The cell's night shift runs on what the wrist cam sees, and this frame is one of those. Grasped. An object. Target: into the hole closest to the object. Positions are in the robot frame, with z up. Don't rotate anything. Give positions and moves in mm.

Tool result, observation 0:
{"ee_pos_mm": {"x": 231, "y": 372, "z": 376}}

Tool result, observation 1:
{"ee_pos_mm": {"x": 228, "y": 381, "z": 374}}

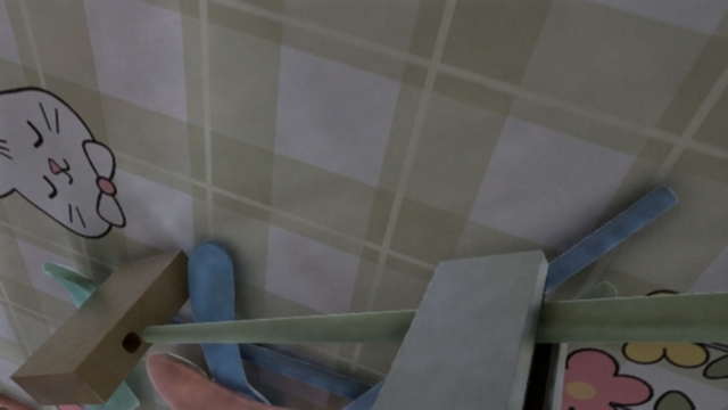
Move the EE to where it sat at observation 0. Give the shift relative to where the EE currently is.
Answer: {"x": 3, "y": -9, "z": 2}
